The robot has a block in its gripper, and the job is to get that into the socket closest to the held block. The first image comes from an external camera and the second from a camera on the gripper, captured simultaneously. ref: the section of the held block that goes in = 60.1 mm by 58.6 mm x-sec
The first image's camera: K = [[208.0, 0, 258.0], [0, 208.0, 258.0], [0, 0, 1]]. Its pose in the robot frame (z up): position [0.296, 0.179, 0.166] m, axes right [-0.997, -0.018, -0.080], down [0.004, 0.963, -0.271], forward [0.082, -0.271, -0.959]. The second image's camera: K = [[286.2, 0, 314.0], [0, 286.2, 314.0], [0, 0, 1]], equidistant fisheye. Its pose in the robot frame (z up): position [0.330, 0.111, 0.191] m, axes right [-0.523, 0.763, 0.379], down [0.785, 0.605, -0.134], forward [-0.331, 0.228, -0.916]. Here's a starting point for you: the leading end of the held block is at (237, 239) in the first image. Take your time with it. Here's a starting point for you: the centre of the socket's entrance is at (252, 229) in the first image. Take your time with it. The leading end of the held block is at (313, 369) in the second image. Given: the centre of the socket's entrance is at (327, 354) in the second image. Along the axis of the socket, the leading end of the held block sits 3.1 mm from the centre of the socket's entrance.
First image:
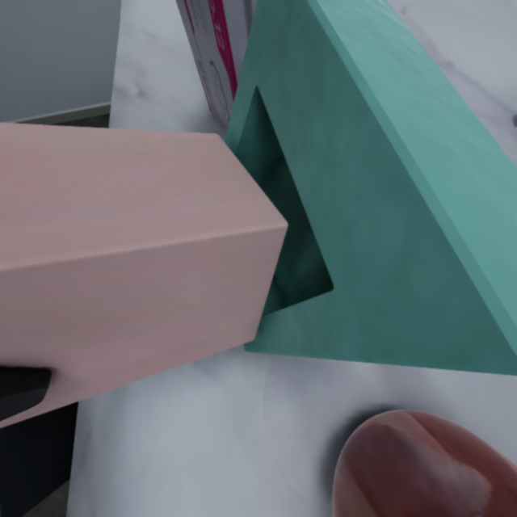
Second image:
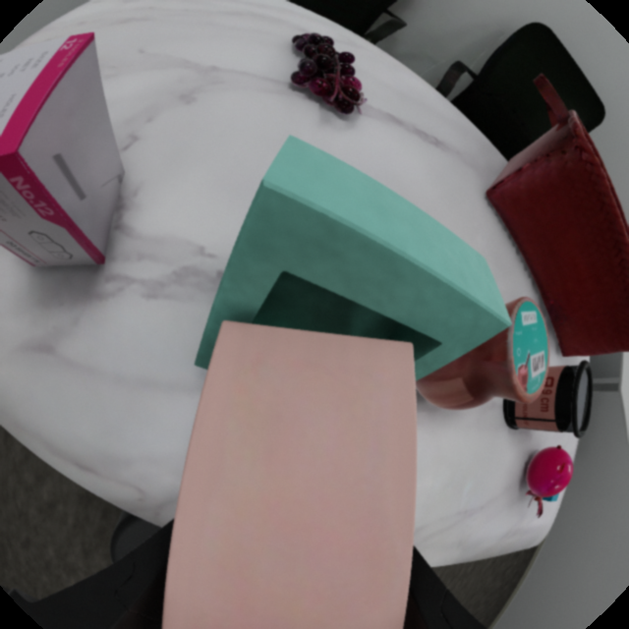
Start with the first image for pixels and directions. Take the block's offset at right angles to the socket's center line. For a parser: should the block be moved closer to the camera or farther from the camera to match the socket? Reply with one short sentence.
It should be moved closer to the camera.

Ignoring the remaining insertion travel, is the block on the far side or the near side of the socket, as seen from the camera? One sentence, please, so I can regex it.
It is on the far side.

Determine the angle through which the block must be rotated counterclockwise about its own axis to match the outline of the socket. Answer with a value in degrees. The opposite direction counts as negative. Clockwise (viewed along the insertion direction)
-24

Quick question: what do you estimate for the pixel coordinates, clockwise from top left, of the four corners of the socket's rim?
(256, 83), (337, 290), (249, 321), (219, 206)

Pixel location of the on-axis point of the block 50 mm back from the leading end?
(84, 261)

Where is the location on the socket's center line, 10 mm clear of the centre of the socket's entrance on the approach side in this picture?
(225, 231)

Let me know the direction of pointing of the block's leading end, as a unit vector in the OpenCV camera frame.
[0.91, -0.18, 0.37]

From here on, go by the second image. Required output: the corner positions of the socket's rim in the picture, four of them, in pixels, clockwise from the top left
(282, 270), (444, 343), (351, 397), (229, 359)

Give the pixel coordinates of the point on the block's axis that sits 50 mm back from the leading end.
(298, 502)

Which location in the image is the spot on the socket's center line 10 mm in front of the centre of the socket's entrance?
(325, 378)

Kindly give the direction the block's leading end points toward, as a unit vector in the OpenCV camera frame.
[0.10, -0.81, 0.57]

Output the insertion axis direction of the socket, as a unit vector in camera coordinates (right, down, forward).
[0.09, -0.78, 0.62]

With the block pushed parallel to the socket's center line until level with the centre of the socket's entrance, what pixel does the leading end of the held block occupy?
(314, 362)

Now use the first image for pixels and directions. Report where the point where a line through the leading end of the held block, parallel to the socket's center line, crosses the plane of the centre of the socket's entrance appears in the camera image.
(244, 238)

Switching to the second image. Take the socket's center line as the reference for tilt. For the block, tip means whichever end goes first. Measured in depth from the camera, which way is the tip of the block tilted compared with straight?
Toward the camera
